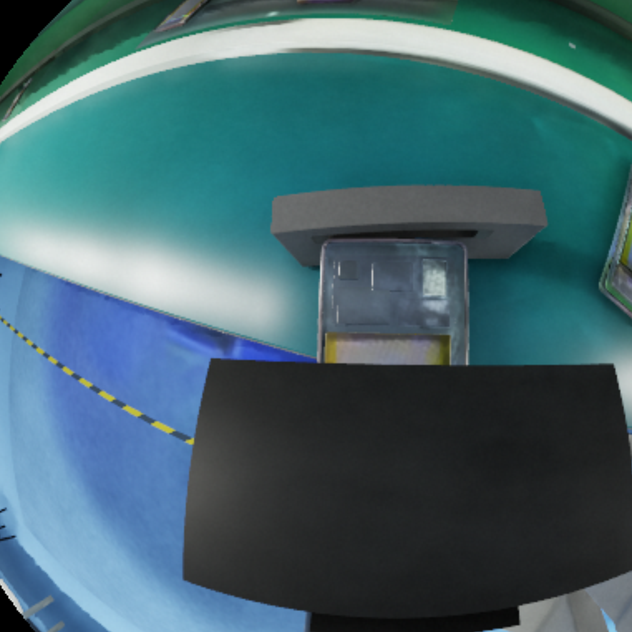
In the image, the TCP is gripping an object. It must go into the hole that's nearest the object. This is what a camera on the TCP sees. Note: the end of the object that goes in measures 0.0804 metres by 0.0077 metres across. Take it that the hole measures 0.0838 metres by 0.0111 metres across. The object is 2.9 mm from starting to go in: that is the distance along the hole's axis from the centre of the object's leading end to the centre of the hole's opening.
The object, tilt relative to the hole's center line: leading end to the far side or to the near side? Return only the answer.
near side

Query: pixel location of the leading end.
(395,240)

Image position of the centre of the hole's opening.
(403,234)

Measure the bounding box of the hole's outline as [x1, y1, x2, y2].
[327, 230, 479, 242]

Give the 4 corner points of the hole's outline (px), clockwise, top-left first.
(327,235), (479,230), (474,237), (330,242)

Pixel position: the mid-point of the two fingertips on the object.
(392,387)

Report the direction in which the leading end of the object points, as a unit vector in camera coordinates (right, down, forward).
[0.02, -1.00, 0.03]

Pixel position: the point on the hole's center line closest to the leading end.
(404,239)

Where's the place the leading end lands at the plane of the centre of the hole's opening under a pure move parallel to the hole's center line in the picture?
(394,235)

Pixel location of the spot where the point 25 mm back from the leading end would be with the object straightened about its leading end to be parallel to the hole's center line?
(397,283)

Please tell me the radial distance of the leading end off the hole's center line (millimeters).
5.0
